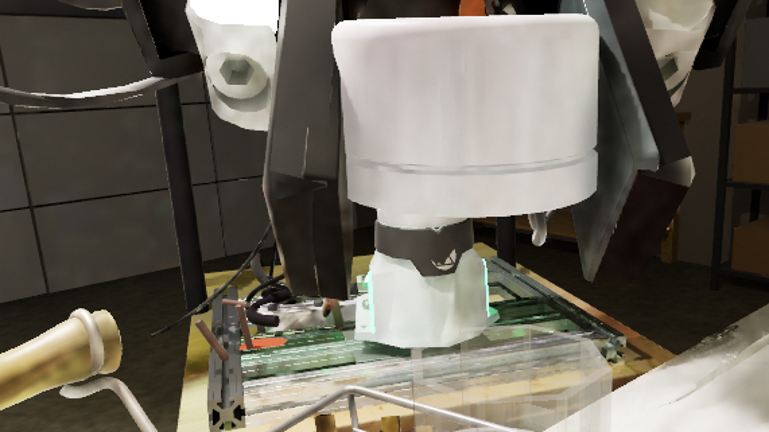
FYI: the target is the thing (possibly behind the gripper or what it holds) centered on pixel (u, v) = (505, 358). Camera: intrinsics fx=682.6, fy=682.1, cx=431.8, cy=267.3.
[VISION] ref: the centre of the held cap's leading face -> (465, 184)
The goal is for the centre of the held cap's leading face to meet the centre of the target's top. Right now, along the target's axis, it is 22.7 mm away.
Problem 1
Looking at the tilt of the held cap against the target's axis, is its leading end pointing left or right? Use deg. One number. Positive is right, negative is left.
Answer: -1

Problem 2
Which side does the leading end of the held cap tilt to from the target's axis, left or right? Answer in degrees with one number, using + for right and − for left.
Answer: -1

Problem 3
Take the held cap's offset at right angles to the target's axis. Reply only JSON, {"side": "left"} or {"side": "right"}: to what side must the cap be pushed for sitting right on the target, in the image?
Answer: {"side": "right"}

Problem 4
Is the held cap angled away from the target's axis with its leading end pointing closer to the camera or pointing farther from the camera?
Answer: farther

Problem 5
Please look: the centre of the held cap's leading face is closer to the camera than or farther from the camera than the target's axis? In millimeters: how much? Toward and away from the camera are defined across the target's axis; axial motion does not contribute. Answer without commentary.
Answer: 1 mm farther

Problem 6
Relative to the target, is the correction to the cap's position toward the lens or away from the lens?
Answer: Toward the lens

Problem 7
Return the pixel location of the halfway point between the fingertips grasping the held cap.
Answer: (476, 253)

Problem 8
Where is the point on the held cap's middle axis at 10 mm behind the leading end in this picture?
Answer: (464, 101)

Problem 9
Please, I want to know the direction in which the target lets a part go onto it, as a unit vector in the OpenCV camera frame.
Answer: [0.04, 0.96, 0.26]

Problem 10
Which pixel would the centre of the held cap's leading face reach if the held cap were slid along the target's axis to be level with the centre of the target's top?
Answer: (470, 355)

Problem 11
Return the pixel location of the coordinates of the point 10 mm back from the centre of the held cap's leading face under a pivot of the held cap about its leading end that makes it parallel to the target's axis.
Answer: (462, 101)

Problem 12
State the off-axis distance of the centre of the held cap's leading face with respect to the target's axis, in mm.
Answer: 5
